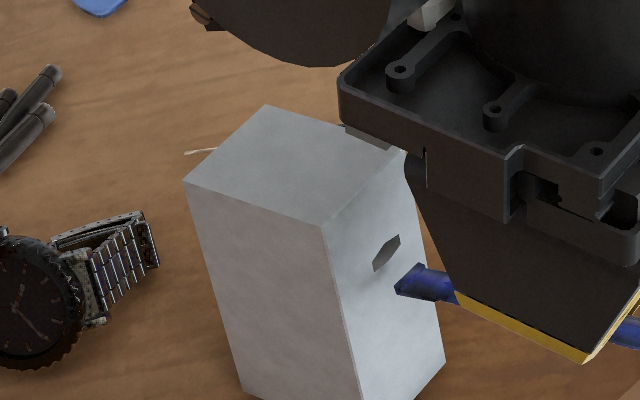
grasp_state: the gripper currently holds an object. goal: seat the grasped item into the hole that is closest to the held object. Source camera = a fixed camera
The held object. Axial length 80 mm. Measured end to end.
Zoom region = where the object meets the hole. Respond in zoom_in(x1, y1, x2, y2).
zoom_in(310, 180, 480, 350)
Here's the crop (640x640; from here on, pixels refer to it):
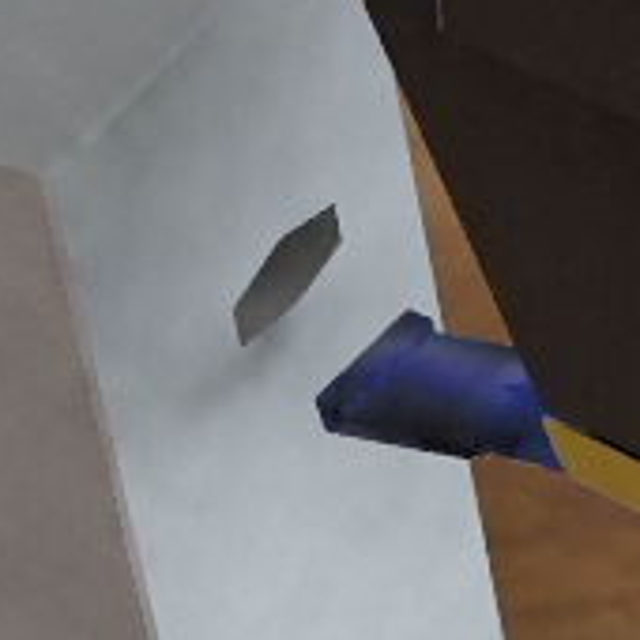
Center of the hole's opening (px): (287, 272)
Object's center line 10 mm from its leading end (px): (476, 394)
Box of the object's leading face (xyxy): [311, 306, 417, 433]
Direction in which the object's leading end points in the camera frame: [-0.74, -0.14, 0.66]
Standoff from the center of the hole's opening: 9.0 mm
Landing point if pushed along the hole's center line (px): (260, 333)
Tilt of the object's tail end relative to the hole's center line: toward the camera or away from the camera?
Toward
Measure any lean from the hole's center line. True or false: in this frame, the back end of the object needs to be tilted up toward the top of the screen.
False
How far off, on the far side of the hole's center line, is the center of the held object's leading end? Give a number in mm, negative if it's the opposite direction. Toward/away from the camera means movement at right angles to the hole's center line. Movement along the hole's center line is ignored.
-0.7
